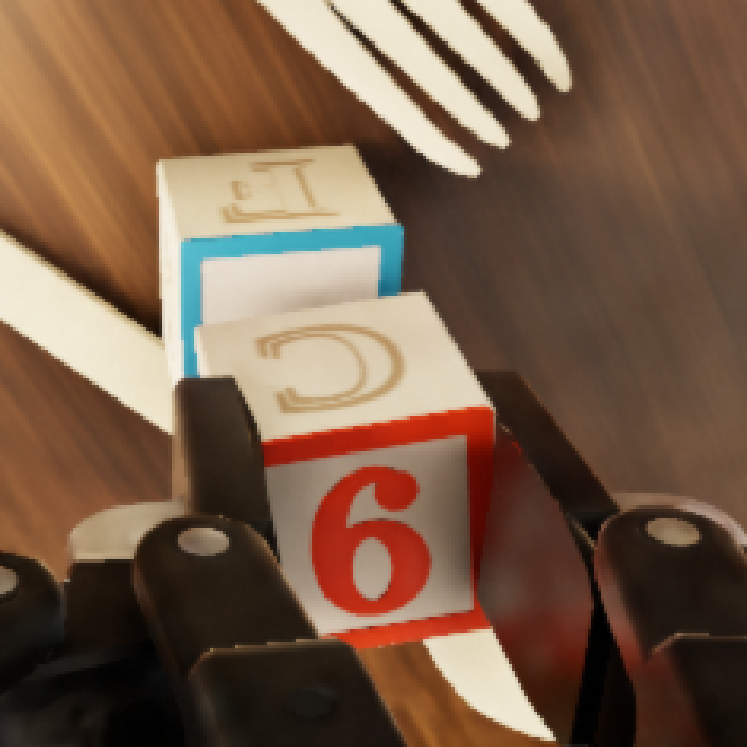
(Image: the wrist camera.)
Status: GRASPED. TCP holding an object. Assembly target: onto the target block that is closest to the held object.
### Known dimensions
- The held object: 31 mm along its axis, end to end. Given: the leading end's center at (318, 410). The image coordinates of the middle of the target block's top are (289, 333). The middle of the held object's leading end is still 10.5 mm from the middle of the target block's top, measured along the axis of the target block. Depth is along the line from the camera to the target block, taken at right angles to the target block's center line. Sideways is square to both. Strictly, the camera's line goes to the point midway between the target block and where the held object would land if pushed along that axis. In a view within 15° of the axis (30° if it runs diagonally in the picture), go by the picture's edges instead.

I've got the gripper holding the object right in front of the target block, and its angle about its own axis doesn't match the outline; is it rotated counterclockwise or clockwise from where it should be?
It's rotated 5° counterclockwise from where it should be.
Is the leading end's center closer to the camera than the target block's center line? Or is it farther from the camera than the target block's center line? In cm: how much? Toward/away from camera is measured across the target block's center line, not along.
0.64 cm farther
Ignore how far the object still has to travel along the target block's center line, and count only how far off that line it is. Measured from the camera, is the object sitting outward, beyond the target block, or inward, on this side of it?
Outward
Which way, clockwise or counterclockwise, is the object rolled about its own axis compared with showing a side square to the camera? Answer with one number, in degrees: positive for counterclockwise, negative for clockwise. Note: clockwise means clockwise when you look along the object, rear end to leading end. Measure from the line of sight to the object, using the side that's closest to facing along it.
-10
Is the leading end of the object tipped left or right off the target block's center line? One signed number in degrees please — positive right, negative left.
1
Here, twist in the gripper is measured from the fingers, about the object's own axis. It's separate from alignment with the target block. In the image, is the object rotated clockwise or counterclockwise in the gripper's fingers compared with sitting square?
counterclockwise
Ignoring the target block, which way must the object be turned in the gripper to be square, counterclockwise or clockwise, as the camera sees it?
It must be turned clockwise in the gripper.
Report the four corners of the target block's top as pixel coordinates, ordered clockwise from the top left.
(172, 241), (404, 224), (396, 418), (181, 435)
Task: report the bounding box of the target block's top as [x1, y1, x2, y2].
[172, 224, 404, 435]
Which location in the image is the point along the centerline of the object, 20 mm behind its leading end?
(345, 494)
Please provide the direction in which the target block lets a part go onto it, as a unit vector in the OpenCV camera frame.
[-0.04, -0.50, 0.87]
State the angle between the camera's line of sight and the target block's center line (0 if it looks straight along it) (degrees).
27
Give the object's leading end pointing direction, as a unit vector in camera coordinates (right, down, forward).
[-0.03, -0.50, 0.86]
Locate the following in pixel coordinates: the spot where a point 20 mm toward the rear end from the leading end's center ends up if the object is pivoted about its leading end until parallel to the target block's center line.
(347, 493)
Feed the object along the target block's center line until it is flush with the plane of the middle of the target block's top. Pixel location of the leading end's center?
(305, 372)
